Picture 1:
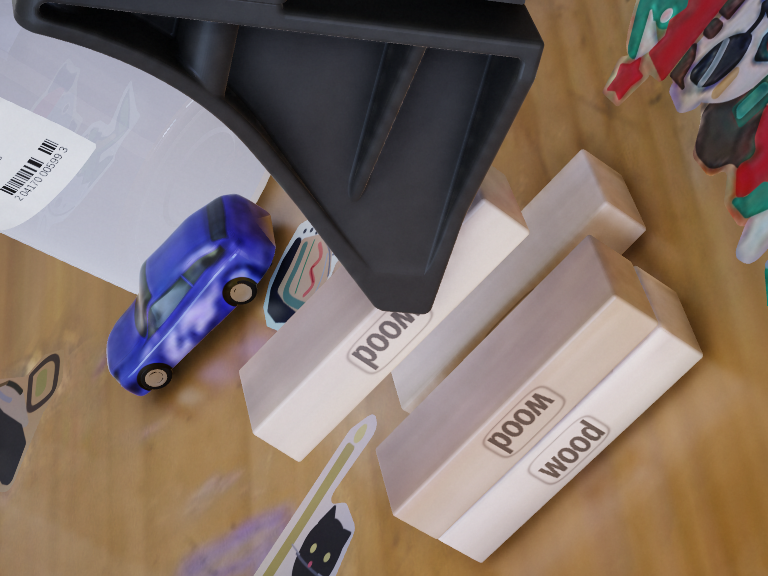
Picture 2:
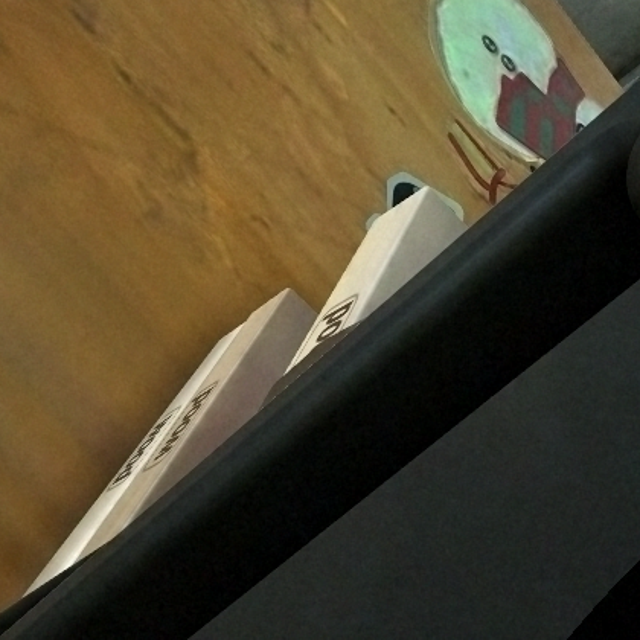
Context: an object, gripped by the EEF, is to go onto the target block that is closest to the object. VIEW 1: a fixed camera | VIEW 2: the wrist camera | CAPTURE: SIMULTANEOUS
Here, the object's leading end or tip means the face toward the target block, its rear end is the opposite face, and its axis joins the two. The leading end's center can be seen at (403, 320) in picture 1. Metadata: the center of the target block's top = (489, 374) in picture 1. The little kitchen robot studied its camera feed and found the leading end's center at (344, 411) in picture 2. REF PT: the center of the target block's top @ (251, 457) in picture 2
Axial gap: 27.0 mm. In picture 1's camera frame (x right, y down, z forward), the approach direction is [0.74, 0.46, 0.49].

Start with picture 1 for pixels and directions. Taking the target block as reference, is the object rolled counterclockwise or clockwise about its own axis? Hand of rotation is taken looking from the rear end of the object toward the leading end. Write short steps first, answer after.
Across its leading end, its midline runs from (291, 431) to (519, 203)
Matched to the target block, that would run from (291, 428) to (520, 206)
So it's rolled about 2° counterclockwise
Answer: Counterclockwise

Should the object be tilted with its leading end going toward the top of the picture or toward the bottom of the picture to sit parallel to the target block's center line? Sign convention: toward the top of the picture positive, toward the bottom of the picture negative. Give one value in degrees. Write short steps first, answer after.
Leading end at (403, 320)
10 mm back along its center line: (370, 298)
If it were straight, that would be at (369, 299)
The difference has a component of 1.9 px toward the top of the picture
At about 4.53 px/mm, that's 1.9 / 4.53 = 0.4 mm
Its rear end leans asin(0.4 / 10) = 2° that way, so its leading end points toward the bottom of the picture
Answer: 2
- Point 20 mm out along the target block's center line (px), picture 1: (425, 335)
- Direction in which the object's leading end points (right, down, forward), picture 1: [0.72, 0.49, 0.49]
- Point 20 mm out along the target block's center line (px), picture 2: (318, 423)
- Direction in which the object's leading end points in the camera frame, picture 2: [-0.62, 0.35, 0.70]
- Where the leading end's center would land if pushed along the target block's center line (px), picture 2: (251, 459)
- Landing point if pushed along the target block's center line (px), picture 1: (490, 373)
